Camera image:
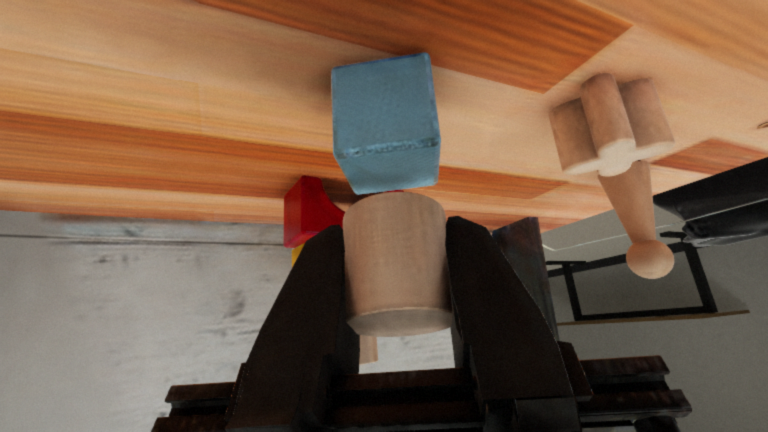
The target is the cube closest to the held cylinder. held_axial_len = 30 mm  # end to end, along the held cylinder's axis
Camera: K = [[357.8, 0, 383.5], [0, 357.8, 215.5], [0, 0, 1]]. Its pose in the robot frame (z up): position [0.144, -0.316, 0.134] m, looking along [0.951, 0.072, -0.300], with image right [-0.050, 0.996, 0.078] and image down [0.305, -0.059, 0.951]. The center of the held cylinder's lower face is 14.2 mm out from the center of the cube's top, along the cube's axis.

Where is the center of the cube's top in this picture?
[391, 173]

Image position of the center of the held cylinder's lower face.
[393, 218]

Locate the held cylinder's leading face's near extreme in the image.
[391, 190]

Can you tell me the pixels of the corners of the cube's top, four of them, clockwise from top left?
[331, 157], [441, 142], [439, 186], [354, 196]

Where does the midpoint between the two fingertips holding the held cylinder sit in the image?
[397, 250]

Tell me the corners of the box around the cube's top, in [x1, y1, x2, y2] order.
[331, 142, 441, 196]

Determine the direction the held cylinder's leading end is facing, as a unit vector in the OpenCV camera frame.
[-0.05, -0.87, 0.49]

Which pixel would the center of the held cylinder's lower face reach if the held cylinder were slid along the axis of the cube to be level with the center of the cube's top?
[389, 173]

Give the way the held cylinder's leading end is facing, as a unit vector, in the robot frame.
[0.21, 0.04, -0.98]

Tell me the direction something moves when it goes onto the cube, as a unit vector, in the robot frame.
[0.00, 0.00, -1.00]

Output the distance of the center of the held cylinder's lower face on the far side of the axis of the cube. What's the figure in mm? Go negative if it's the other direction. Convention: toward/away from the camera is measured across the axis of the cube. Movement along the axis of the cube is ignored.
-0.4

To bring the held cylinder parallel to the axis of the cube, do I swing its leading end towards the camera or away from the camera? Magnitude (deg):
Towards, 12°

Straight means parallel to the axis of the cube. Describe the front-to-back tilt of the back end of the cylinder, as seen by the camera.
Leaning toward the camera

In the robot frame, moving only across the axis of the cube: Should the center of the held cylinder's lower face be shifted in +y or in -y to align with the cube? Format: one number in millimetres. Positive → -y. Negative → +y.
-0.6

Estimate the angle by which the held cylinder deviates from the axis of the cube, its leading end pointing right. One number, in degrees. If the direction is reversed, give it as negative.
1
